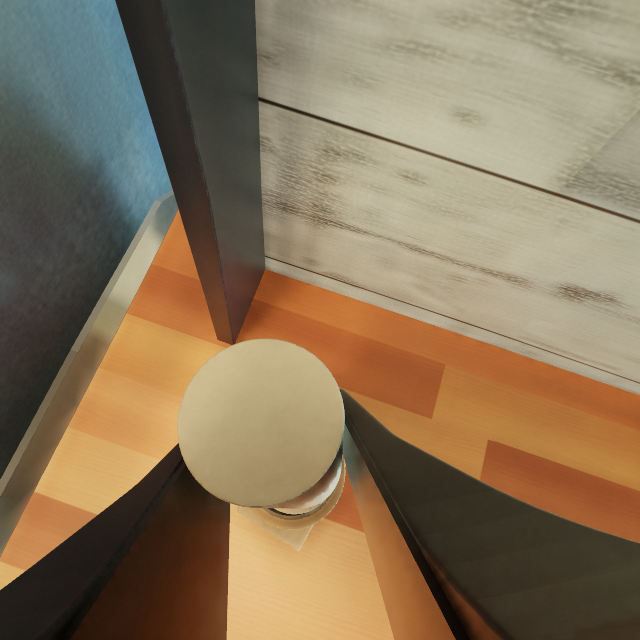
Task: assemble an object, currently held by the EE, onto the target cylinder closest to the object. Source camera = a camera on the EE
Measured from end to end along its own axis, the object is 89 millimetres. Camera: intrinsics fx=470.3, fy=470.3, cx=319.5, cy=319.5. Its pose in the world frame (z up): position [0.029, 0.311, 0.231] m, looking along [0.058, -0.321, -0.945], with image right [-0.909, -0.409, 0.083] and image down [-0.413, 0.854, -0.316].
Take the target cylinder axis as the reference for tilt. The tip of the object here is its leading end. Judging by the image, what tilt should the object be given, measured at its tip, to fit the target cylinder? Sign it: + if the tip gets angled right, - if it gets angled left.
-6.8°

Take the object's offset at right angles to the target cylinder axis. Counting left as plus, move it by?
1.5 mm

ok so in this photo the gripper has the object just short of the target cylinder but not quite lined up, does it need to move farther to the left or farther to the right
farther to the left

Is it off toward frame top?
Yes

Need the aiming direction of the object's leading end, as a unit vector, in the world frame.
[-0.13, 0.01, -0.99]

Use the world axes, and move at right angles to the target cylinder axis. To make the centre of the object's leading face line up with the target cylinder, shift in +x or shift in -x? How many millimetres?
+x, 0.5 mm

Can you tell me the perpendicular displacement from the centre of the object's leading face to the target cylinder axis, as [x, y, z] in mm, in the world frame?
[0.5, 2.4, 0.0]

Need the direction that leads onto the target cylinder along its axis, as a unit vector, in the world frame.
[0.00, 0.00, -1.00]

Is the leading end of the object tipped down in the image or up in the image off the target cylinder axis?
down

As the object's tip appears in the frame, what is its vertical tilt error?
Tip tilted down

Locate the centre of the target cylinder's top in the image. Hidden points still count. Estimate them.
(295, 470)

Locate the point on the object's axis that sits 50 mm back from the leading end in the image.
(284, 446)

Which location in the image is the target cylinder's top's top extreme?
(295, 428)

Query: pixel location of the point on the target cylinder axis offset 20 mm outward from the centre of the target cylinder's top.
(297, 469)

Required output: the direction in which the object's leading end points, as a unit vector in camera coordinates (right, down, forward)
[0.04, 0.37, 0.93]

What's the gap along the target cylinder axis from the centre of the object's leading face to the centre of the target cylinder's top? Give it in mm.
Unclear from nearly end-on: about 0 to 13 mm. A side view would settle it.

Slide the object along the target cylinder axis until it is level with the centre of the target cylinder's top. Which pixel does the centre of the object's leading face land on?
(299, 464)

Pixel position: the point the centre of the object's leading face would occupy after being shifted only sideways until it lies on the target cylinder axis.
(295, 470)
